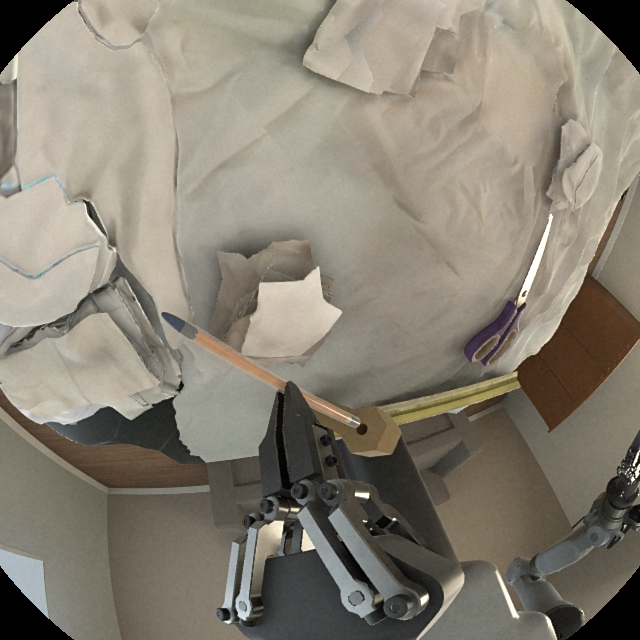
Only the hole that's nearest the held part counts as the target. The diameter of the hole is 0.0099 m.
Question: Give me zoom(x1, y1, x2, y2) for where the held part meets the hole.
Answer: zoom(310, 380, 410, 480)
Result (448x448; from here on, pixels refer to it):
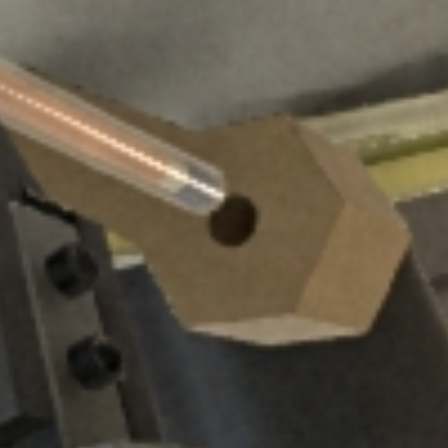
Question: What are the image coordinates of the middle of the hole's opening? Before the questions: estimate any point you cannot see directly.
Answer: [232, 220]
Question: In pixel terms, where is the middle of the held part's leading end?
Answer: [207, 192]
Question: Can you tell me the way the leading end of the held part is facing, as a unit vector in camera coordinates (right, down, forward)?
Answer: [0.65, 0.52, 0.55]
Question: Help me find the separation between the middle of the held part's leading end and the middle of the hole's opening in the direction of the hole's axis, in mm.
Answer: 26.2 mm
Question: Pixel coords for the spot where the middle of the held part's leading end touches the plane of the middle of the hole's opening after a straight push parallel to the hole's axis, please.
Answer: [278, 220]
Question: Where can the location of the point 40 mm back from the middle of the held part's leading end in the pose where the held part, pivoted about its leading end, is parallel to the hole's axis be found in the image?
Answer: [65, 131]
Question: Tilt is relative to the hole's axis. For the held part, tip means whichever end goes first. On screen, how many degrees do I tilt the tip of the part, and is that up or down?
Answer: 2°, up
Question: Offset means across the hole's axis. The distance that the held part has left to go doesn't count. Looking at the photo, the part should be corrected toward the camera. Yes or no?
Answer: No
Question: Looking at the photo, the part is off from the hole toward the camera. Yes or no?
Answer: Yes
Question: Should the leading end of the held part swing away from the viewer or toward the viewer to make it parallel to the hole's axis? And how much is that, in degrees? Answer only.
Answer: away, 8 degrees
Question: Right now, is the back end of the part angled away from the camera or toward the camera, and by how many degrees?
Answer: Away from the camera, 8 degrees
